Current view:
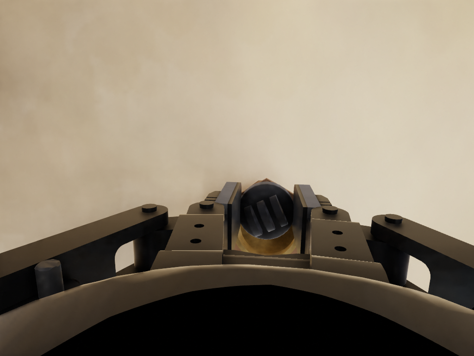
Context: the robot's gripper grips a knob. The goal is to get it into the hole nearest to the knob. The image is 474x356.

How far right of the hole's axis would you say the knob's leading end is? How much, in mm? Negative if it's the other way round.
0.5
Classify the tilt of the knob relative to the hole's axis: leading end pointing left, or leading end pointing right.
left
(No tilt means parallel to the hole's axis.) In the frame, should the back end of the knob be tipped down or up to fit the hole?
up
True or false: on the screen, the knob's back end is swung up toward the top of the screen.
False
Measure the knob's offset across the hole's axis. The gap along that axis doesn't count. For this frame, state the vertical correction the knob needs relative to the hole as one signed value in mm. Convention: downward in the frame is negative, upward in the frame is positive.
-9.8 mm
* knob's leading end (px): x=266, y=207
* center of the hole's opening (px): x=266, y=227
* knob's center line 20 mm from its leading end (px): x=265, y=219
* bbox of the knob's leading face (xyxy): [239, 181, 293, 233]
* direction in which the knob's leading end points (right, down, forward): [0.10, -0.17, 0.98]
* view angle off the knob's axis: 15 degrees
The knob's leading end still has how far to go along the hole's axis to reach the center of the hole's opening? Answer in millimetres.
Unclear from nearly end-on: about 0 to 16 mm. A look from the side would settle it.
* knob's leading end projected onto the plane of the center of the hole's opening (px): x=266, y=207
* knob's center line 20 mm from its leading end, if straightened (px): x=261, y=209
